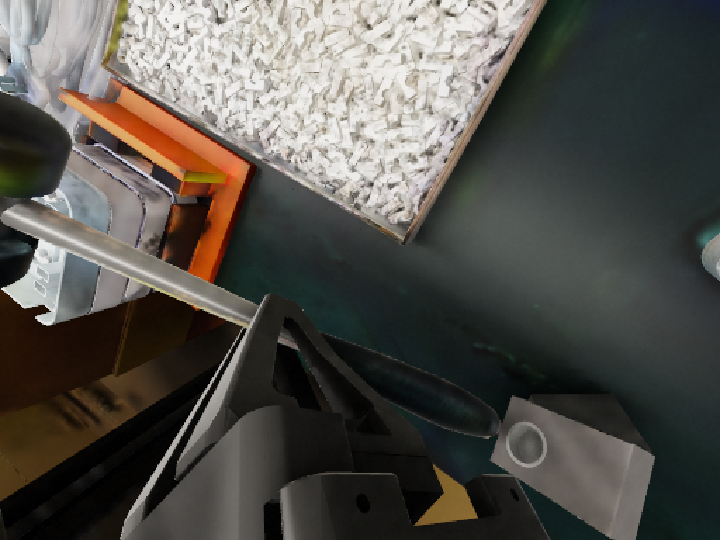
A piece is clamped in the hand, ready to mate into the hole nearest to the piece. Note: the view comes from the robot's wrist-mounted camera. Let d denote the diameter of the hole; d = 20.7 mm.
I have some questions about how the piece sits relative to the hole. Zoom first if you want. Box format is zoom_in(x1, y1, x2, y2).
zoom_in(410, 340, 560, 490)
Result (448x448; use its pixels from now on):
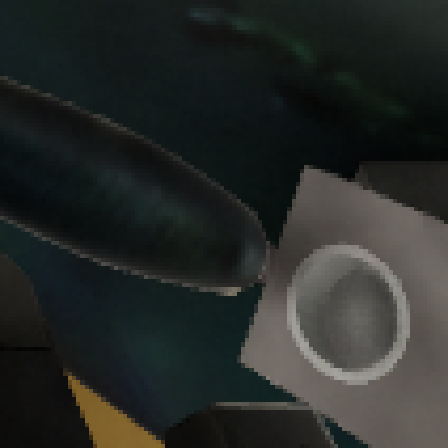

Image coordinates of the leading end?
(257, 260)

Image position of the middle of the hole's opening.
(345, 311)

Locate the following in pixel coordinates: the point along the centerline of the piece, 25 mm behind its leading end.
(181, 225)

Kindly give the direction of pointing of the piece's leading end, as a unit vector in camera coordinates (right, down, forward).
[0.77, 0.47, 0.43]

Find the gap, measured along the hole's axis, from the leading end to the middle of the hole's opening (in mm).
10.6

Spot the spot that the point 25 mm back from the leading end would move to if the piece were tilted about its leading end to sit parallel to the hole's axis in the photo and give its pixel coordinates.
(182, 227)

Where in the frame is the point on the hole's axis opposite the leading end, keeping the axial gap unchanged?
(315, 298)

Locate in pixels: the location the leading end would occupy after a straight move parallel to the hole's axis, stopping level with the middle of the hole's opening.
(287, 273)

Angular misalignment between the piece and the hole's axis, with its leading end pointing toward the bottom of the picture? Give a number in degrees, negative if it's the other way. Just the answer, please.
0.4

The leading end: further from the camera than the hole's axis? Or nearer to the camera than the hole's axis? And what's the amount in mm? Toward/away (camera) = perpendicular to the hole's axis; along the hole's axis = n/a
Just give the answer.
13.5 mm further
